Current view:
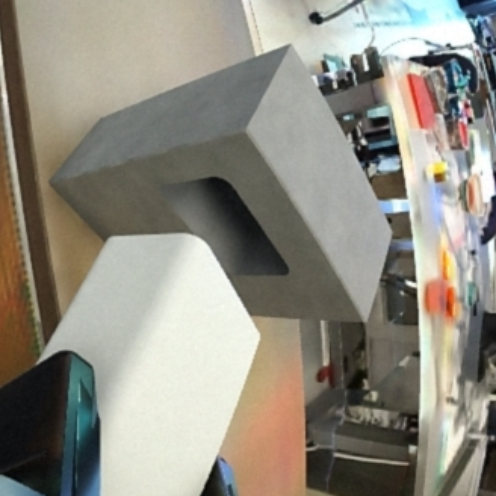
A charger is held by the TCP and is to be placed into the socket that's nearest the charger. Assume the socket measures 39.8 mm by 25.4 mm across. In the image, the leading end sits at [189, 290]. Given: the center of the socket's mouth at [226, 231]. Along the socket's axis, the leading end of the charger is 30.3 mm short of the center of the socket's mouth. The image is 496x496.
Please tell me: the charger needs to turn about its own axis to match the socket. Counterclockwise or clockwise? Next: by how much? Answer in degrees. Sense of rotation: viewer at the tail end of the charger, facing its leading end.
10° counterclockwise
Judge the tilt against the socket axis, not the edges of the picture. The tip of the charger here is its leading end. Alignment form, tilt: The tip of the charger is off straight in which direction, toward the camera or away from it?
The tip is off straight by 4° away from the camera.
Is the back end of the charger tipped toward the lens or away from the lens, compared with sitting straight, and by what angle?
Toward the lens, 4°
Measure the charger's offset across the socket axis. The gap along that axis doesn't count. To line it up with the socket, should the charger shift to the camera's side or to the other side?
the other side
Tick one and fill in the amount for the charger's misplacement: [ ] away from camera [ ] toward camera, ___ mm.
Toward camera, 21 mm
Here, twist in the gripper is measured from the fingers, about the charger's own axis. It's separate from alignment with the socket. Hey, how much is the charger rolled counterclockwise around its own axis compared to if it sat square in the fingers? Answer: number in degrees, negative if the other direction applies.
-10
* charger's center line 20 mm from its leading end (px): [152, 373]
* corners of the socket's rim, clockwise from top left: [154, 187], [223, 174], [295, 275], [228, 275]
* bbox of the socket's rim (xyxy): [154, 174, 295, 275]
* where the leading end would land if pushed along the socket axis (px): [244, 189]
